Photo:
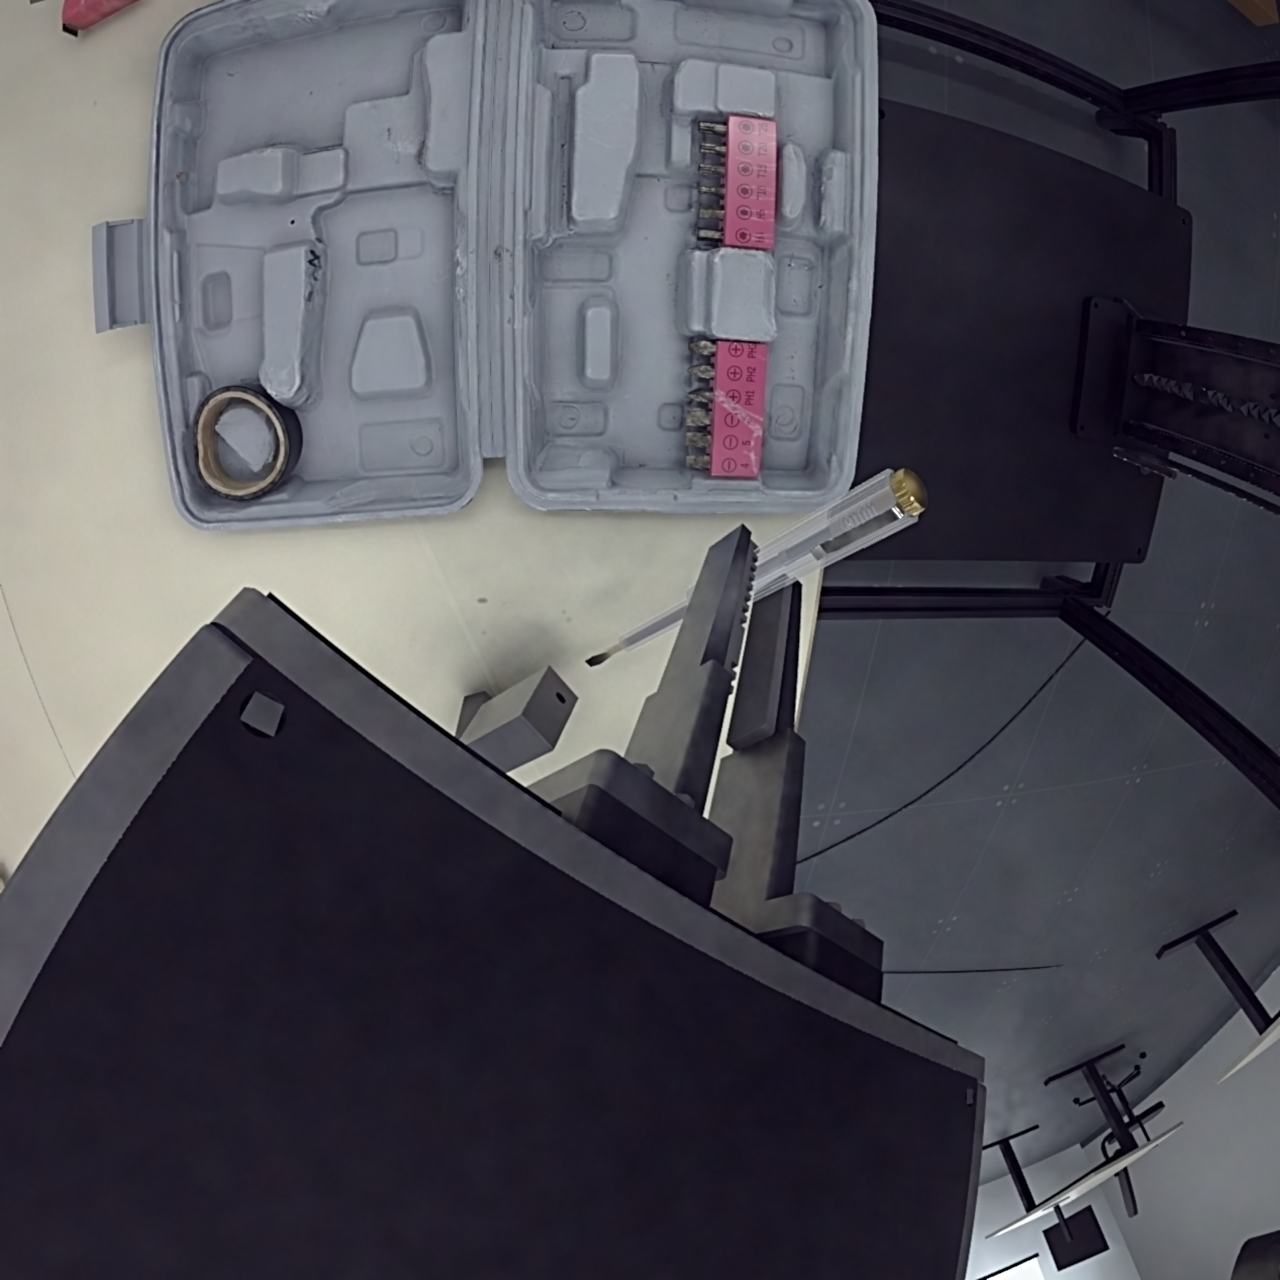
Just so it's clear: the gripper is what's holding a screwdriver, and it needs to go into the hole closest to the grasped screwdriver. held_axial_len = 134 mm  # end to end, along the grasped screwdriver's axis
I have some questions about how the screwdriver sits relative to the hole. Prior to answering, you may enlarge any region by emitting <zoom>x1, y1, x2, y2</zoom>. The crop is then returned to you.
<zoom>520, 580, 670, 730</zoom>
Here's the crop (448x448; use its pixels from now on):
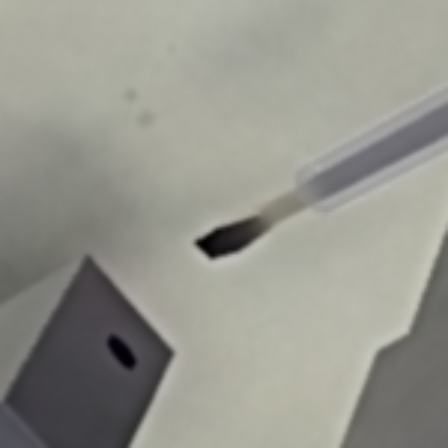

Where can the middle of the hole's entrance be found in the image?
(121, 352)

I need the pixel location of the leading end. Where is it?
(203, 250)

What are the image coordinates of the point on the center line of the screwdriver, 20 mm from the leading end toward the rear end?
(300, 198)

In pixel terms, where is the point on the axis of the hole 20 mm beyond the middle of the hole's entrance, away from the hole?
(242, 285)

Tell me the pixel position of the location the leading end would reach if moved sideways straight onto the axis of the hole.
(216, 300)

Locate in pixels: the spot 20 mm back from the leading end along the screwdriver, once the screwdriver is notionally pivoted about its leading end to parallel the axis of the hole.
(331, 177)

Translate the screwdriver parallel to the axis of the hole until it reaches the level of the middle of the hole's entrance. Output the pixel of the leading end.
(109, 303)

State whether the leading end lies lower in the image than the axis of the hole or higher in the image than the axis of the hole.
higher

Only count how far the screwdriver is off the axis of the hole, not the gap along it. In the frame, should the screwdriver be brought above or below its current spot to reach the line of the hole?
Below

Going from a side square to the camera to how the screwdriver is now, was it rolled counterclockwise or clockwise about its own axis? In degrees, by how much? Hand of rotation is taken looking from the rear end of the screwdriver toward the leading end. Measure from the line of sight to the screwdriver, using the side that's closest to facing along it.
Can't tell exactly from this view: probably between 16.0 deg counterclockwise and 51.0 deg counterclockwise. I'd look again from closer, or from another side.

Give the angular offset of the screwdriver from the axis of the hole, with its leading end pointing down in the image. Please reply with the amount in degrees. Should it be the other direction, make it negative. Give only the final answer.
-1.1

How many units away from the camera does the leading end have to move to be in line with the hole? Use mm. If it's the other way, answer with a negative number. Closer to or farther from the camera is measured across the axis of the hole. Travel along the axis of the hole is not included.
-3

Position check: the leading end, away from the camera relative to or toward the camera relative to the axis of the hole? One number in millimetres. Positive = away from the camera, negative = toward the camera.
3

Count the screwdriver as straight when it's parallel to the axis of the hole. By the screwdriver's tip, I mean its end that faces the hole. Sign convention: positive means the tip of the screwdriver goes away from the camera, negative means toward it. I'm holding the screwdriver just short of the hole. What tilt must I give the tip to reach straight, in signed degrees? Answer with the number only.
-19.5

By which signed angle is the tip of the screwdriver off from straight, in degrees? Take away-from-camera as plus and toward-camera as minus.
+19.5°
